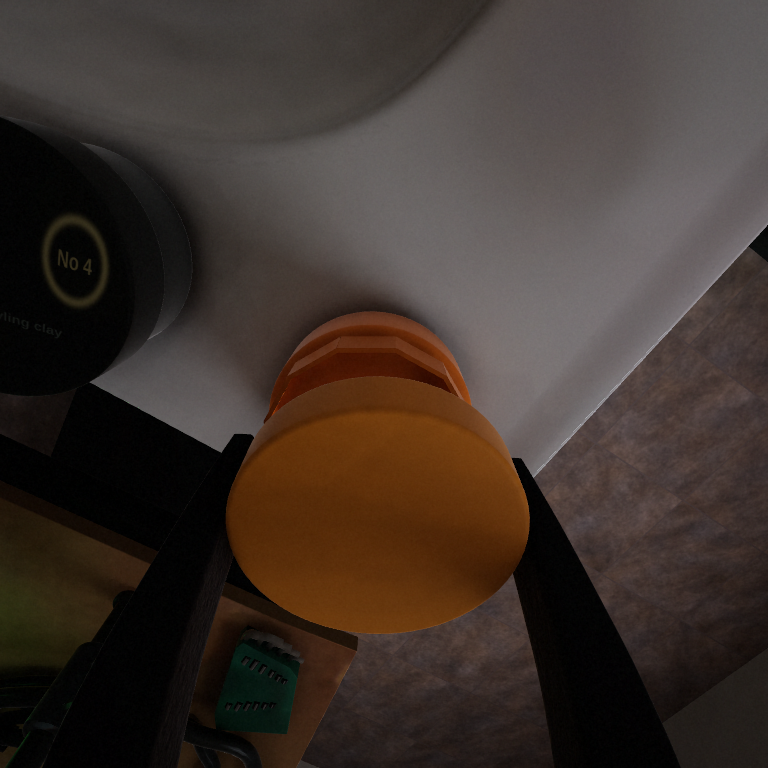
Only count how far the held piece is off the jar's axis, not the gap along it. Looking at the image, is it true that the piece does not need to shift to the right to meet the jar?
Yes

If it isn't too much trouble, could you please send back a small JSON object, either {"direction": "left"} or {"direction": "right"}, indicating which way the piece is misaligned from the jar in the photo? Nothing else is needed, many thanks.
{"direction": "right"}

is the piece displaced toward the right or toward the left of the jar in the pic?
toward the right

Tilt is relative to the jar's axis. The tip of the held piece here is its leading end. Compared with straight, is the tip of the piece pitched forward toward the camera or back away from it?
The tip is pitched forward toward the camera.

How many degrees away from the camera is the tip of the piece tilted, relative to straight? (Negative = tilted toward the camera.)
-5.3°

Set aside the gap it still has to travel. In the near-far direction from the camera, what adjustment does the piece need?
Move it nearer the camera.

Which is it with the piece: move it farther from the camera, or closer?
Move it closer to the camera, 2.5 mm.
